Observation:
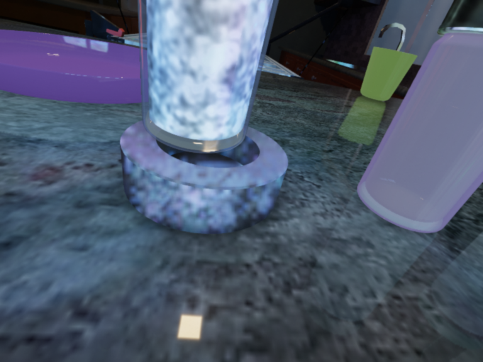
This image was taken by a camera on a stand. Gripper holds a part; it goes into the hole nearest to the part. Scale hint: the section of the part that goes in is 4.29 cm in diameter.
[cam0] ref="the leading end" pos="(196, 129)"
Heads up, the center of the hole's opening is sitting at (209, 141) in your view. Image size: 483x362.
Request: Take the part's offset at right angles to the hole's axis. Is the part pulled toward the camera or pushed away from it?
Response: pushed

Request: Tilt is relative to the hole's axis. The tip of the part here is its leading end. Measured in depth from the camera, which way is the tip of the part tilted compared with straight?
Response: Away from the camera

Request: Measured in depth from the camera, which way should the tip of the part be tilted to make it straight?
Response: Toward the camera

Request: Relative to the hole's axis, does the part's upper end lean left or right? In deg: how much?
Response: Right, 1°
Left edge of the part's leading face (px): (145, 121)
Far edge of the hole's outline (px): (210, 124)
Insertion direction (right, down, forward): [-0.19, 0.83, 0.52]
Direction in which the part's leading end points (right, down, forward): [-0.21, 0.78, 0.59]
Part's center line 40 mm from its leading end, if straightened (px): (206, 20)
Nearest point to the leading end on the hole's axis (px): (211, 133)
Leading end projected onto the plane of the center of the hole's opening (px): (195, 138)
